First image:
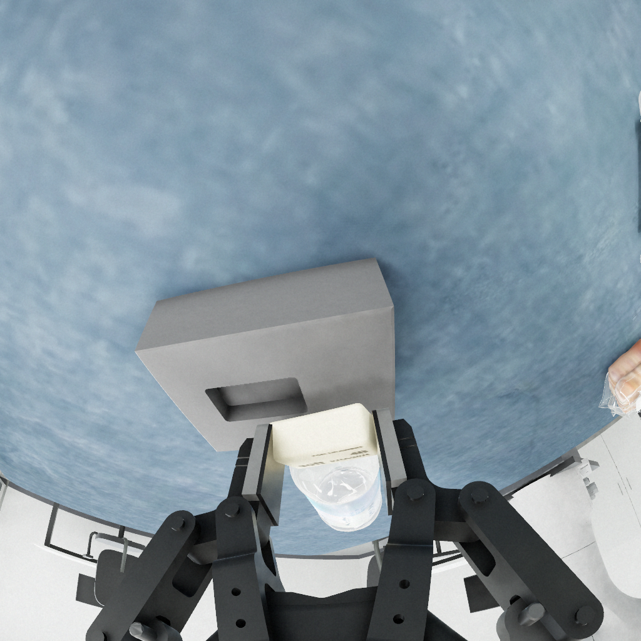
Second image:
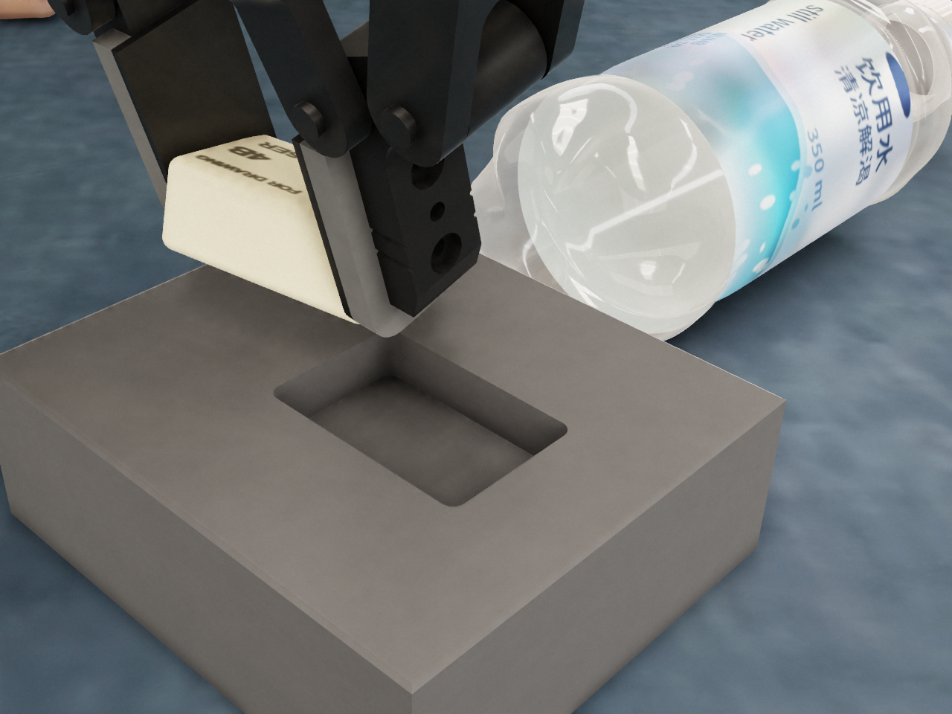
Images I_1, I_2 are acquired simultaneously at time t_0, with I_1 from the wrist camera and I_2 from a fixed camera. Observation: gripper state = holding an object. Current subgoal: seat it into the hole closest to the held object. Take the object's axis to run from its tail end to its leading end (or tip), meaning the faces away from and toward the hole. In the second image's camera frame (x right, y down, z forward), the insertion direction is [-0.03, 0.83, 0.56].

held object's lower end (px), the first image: (323, 421)
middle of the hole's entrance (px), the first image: (257, 401)
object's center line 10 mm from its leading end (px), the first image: (326, 444)
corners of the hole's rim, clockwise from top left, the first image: (203, 389), (296, 376), (309, 412), (226, 422)
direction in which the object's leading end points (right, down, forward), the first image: [-0.09, -0.81, 0.59]
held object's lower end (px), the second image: (301, 268)
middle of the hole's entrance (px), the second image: (418, 410)
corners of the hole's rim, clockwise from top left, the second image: (267, 392), (389, 327), (573, 428), (453, 510)
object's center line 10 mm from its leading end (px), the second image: (309, 212)
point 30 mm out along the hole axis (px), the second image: (419, 245)
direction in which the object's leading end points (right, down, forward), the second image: [-0.19, 0.89, 0.42]
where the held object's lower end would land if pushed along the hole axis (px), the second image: (305, 337)
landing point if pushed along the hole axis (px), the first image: (321, 394)
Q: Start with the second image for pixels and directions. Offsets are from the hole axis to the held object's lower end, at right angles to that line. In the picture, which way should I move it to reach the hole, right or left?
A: right
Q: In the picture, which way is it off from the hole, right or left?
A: left
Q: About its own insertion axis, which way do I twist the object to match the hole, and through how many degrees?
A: Clockwise, through 14.3 degrees.
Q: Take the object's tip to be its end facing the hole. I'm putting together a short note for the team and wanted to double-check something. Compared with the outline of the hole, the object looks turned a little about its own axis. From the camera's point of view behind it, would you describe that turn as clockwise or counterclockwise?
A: Counterclockwise
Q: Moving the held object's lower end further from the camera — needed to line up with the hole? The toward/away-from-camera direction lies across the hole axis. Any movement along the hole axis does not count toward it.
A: no
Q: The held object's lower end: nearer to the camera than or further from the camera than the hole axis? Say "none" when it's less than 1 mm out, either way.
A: further
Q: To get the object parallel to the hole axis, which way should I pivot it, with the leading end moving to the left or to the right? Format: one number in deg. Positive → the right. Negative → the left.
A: 9.8
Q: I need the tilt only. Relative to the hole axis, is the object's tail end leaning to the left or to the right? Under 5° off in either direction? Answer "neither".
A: right
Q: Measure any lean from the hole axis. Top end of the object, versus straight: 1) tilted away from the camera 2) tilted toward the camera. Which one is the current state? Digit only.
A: 1
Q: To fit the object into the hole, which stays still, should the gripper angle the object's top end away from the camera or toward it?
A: Angle the top end 7.8 degrees toward the camera.
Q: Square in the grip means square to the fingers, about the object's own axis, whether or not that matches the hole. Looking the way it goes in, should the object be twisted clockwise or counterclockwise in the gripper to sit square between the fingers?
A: It should be twisted clockwise in the gripper.
